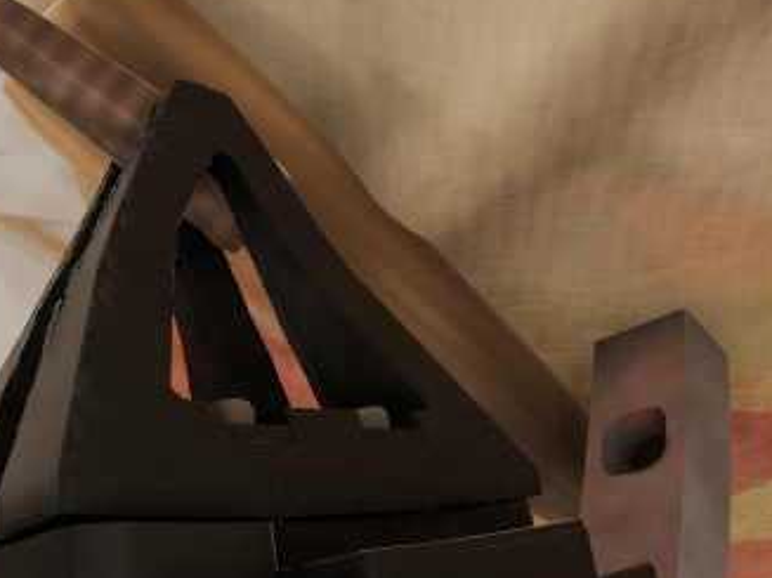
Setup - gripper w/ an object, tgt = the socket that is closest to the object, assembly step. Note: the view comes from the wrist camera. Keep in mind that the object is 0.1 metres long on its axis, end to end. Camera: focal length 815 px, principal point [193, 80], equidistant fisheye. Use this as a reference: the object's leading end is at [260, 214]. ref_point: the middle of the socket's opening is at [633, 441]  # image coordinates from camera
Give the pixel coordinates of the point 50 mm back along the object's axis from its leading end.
[34, 52]
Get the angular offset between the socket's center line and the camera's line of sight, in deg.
39 degrees
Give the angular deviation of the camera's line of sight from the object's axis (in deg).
79 degrees
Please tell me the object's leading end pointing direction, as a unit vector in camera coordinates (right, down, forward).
[0.81, 0.58, 0.02]
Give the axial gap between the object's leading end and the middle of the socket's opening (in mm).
118.8 mm
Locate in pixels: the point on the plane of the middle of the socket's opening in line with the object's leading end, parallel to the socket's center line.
[607, 475]
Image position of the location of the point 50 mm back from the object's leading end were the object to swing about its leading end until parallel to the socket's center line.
[40, 39]
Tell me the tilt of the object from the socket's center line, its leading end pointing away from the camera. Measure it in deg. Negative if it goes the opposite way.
-10
